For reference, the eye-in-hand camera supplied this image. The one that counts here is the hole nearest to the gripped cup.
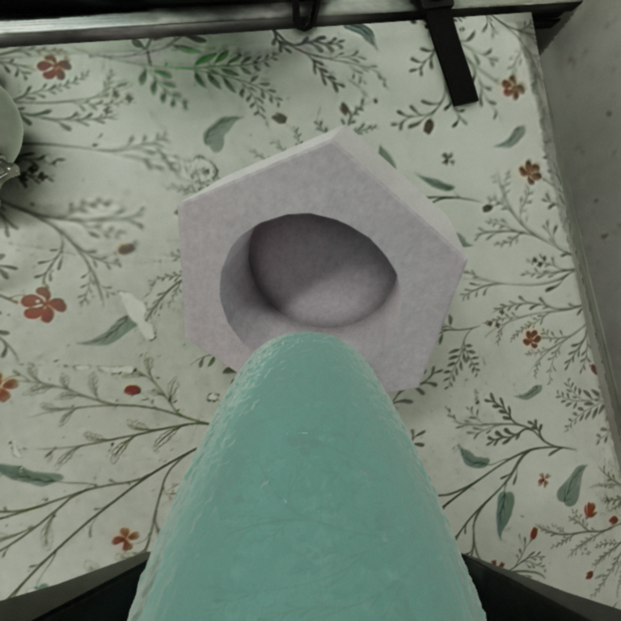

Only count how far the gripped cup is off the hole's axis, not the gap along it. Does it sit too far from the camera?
Yes.
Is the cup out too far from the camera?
Yes
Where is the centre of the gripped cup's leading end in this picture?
(306, 382)
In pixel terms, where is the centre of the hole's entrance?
(307, 304)
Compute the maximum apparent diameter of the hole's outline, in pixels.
184 px
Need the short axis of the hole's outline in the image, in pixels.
157 px
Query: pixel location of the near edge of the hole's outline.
(331, 217)
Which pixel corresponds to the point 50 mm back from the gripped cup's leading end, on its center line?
(306, 499)
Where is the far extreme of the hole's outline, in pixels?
(288, 370)
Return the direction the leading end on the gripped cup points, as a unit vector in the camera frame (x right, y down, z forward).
[-0.01, -0.52, 0.85]
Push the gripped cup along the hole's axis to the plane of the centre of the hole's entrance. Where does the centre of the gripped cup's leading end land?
(309, 370)
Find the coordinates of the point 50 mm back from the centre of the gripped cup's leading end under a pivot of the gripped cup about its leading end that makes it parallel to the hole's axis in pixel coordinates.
(276, 496)
